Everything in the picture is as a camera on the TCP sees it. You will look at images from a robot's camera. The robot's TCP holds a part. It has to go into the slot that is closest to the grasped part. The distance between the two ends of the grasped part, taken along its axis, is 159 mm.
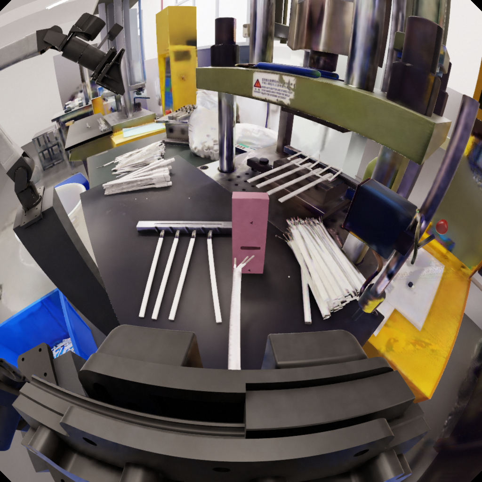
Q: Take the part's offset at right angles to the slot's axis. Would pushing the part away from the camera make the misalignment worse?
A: No
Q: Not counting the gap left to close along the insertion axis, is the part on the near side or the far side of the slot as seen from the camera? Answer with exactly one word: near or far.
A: near
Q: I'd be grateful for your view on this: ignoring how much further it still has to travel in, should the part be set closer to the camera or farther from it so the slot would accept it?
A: farther
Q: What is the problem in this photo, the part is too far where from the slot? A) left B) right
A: A
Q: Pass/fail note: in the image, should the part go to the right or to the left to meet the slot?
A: To the right
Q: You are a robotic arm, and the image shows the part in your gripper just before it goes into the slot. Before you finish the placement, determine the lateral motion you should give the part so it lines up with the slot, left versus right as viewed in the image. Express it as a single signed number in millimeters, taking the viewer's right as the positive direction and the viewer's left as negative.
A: +8 mm
